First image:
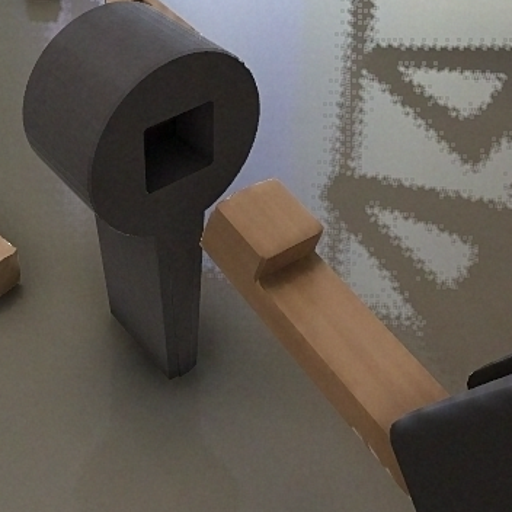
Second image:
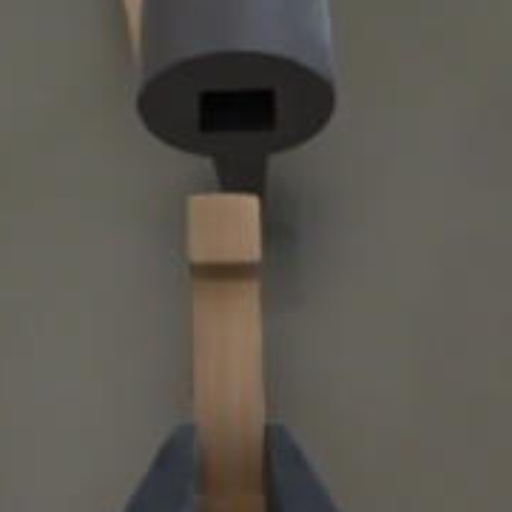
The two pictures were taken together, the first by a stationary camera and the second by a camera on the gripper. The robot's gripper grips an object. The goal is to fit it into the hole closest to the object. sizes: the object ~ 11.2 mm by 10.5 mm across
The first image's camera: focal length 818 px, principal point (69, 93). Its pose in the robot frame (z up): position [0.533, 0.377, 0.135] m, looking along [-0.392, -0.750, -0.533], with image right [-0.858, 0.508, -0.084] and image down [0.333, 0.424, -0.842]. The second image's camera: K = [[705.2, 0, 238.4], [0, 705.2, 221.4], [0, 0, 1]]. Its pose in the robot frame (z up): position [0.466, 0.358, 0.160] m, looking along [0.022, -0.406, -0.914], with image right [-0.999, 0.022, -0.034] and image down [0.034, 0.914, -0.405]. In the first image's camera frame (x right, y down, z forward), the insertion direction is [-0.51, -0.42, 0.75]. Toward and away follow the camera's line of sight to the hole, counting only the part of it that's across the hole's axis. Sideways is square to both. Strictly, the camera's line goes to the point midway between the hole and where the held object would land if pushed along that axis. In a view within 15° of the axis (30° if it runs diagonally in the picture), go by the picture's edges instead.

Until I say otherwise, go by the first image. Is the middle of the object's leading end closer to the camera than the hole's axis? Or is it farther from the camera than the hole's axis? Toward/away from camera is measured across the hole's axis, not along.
Closer
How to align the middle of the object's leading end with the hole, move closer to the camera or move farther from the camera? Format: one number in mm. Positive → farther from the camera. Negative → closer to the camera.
1.5
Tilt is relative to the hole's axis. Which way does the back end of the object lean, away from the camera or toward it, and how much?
Away from the camera, 11 degrees.
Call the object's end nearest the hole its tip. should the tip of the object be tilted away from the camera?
yes
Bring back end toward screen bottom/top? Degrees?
Toward screen top, 9°
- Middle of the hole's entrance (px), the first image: (179, 147)
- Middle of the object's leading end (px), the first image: (232, 206)
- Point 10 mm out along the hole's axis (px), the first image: (219, 178)
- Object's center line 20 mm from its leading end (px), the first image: (328, 313)
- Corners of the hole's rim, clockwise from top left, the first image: (143, 129), (213, 99), (213, 163), (146, 195)
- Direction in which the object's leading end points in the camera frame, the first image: [-0.51, -0.62, 0.60]
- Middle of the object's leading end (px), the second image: (223, 194)
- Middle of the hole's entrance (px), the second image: (236, 111)
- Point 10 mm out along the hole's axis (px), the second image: (237, 162)
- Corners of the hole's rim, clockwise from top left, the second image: (193, 91), (276, 88), (275, 129), (200, 132)
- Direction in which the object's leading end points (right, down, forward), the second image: [-0.03, -0.99, 0.17]
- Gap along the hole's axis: 15.8 mm
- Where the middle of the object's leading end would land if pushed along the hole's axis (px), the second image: (222, 112)
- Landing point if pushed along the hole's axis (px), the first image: (167, 153)
